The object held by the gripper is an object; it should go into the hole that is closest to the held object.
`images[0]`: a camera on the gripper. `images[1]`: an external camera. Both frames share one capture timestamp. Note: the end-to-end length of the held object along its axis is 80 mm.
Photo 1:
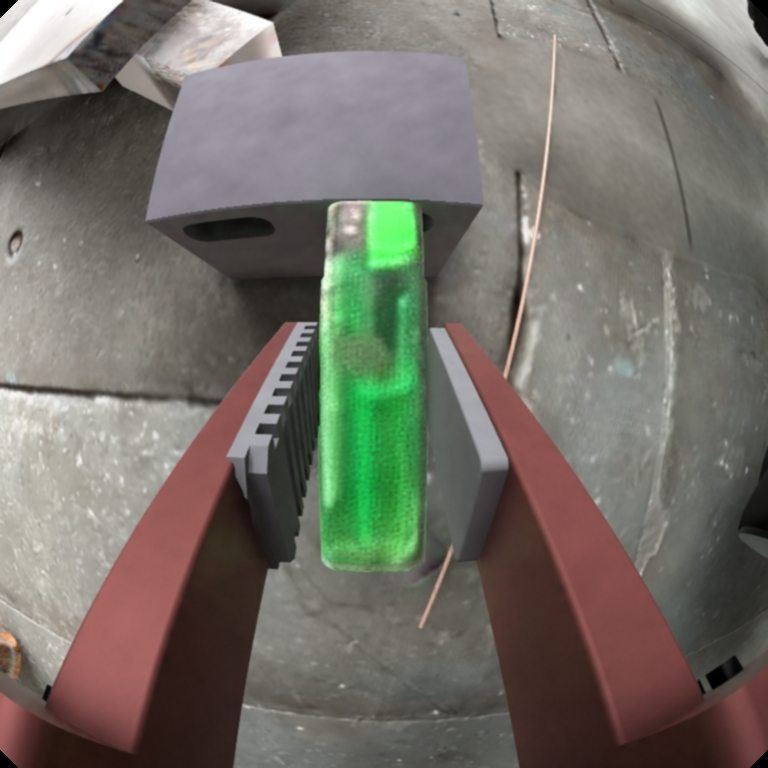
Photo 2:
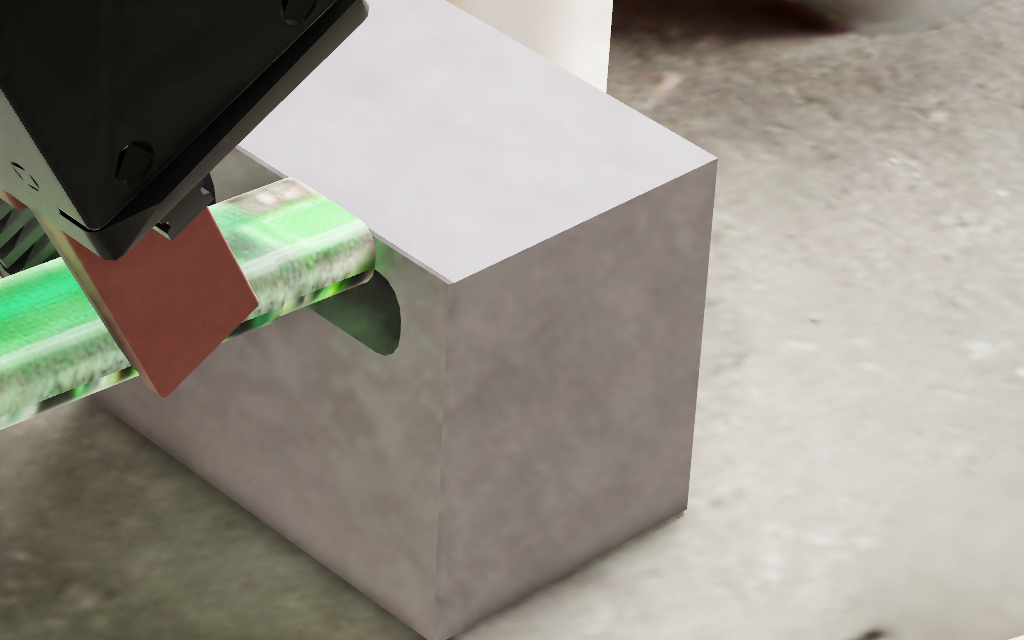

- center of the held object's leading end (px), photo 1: (374, 212)
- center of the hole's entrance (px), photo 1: (382, 222)
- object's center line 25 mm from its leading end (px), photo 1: (373, 314)
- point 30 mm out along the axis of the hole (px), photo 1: (382, 336)
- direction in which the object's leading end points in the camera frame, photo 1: [0.00, -1.00, 0.04]
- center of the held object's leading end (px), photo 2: (325, 229)
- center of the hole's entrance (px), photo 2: (341, 288)
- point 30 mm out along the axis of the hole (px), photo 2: (182, 362)
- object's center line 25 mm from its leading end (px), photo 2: (192, 280)
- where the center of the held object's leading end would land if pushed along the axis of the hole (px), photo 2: (333, 226)
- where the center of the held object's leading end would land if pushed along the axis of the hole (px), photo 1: (374, 206)
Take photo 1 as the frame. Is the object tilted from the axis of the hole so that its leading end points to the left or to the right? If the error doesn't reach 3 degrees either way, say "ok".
ok
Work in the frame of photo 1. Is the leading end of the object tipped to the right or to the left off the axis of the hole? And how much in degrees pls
0 degrees
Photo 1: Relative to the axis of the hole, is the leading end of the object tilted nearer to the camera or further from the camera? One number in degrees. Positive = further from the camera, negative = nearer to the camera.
4
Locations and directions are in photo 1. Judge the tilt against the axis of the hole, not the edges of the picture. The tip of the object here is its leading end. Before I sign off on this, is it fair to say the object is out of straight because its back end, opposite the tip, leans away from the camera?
No
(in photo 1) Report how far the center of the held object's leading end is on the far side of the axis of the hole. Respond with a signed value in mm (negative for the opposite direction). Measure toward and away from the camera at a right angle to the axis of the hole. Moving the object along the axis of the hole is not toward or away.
-9.9
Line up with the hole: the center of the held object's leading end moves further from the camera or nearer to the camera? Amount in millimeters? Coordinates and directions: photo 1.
9.9 mm further
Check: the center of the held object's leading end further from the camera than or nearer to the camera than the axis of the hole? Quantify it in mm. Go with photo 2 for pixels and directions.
4.9 mm nearer
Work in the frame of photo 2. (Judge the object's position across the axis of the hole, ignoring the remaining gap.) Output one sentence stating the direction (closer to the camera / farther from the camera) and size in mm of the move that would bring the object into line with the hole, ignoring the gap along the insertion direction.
Move it 4.9 mm farther from the camera.
